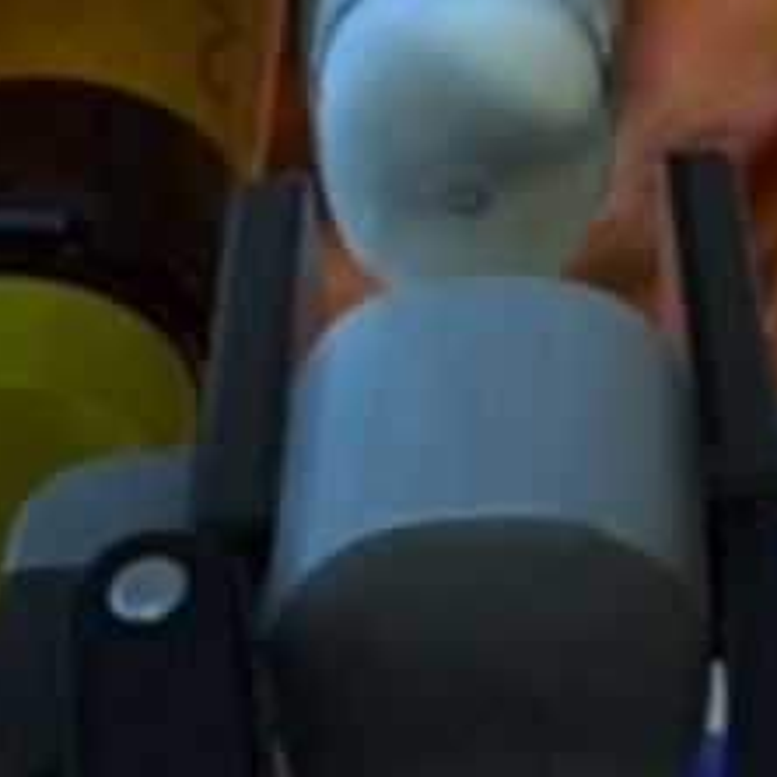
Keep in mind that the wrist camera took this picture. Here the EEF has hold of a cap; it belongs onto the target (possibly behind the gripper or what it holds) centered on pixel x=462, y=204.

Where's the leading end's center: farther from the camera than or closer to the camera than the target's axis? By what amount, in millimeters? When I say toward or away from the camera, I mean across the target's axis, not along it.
1.7 mm closer
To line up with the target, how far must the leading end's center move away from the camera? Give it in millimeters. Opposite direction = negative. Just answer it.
+1.7
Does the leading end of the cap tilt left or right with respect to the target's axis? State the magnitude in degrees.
1° right
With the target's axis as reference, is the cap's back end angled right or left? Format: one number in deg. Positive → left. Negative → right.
+1
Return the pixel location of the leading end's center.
(495, 469)
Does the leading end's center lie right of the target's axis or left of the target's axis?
Right
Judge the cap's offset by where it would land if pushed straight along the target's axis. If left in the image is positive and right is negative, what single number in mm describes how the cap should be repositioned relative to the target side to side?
+2.9 mm
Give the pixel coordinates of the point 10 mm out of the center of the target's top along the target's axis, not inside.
(461, 283)
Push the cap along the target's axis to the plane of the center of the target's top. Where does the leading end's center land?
(494, 190)
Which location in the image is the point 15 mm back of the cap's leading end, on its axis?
(493, 637)
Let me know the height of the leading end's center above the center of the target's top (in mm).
31.9
